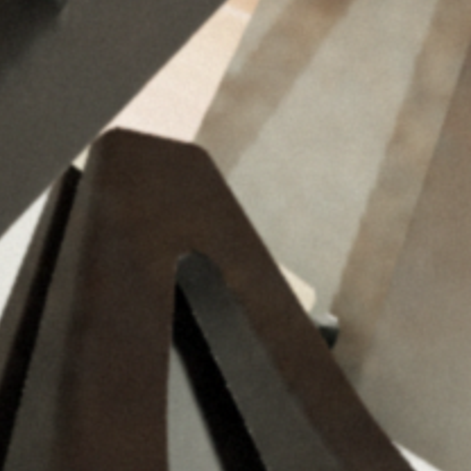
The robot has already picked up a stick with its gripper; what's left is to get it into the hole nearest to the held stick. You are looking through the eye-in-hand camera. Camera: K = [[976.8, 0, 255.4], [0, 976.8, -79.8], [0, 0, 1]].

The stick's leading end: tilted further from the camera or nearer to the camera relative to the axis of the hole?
Nearer

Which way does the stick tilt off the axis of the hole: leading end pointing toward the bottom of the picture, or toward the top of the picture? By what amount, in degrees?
Down, 1 degree

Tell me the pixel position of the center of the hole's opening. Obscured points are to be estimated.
[316, 337]

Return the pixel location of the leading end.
[302, 305]

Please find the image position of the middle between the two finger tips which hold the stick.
[133, 148]

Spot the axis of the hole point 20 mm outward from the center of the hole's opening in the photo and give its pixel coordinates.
[208, 264]

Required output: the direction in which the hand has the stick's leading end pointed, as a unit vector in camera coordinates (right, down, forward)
[0.72, 0.63, 0.29]

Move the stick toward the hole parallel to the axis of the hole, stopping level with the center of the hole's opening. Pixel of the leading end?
[327, 323]
